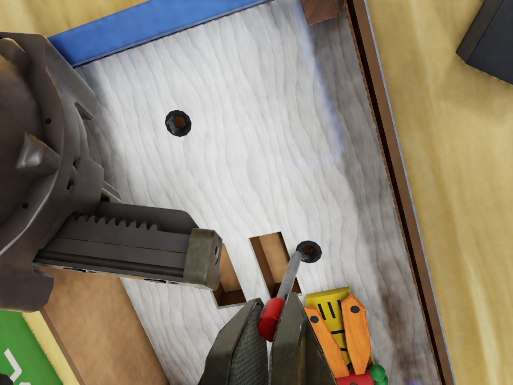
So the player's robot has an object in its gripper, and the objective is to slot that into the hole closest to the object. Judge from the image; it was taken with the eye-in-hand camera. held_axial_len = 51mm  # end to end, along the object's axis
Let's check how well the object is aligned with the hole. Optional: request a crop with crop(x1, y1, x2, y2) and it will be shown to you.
crop(230, 210, 330, 310)
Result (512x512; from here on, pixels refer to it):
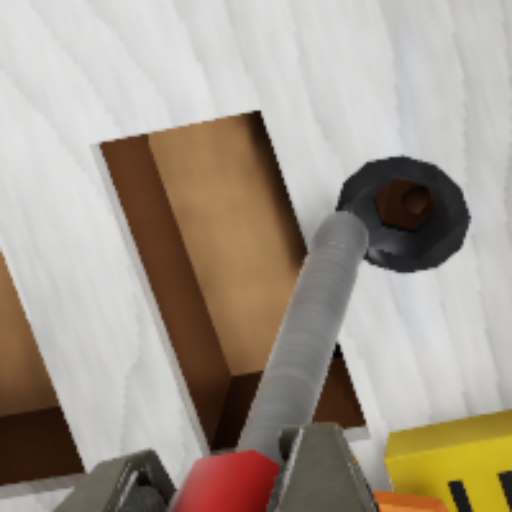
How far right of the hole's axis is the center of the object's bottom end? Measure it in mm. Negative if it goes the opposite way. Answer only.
-3.9
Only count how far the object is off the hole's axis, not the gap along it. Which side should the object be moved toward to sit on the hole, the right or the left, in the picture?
right
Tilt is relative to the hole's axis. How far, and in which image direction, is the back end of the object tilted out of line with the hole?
3° to the left
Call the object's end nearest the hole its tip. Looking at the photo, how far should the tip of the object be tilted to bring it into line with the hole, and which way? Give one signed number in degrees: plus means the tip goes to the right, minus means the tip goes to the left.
-3°
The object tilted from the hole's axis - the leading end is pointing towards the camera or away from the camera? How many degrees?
Away, 3 degrees
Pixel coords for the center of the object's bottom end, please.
(347, 220)
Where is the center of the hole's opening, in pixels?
(402, 215)
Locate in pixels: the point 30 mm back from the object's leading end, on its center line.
(276, 427)
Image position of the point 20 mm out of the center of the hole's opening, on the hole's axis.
(372, 360)
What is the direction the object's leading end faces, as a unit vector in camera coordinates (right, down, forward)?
[0.23, -0.34, 0.91]
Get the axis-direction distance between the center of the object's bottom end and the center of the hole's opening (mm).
2.6 mm
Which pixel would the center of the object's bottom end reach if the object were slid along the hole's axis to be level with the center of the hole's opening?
(351, 202)
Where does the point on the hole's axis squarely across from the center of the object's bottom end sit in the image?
(398, 232)
